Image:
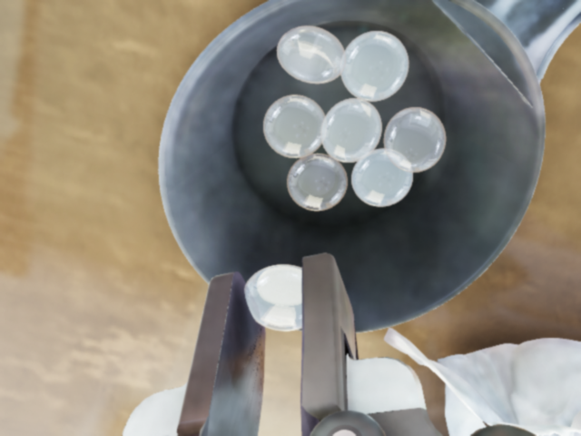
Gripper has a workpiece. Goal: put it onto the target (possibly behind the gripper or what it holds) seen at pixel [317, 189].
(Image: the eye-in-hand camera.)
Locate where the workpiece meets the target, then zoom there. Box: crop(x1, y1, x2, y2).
crop(210, 140, 420, 350)
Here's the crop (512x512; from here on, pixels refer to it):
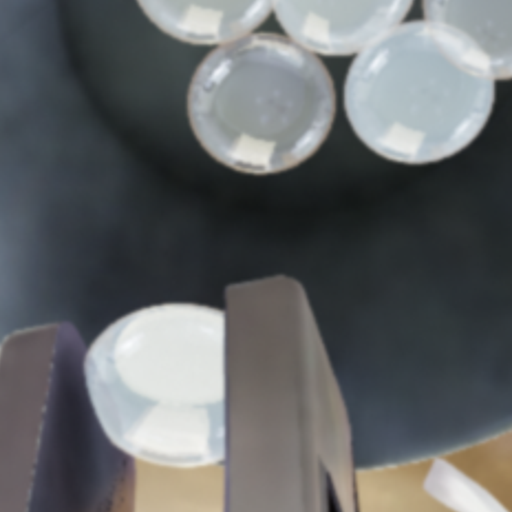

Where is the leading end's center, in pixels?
(182, 359)

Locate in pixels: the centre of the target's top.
(262, 122)

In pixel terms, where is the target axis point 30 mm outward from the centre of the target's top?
(267, 239)

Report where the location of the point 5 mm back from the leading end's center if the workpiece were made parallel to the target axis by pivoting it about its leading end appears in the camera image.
(180, 390)

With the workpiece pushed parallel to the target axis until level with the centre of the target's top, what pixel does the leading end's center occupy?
(196, 173)

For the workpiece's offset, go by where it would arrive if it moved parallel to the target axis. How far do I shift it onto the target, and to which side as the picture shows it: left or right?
8 mm to the right

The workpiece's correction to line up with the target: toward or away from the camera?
Toward

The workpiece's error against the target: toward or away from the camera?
Away

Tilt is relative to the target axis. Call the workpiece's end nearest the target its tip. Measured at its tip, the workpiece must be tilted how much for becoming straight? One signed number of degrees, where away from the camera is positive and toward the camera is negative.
+12°

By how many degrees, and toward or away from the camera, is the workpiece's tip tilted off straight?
12 degrees, toward the camera.
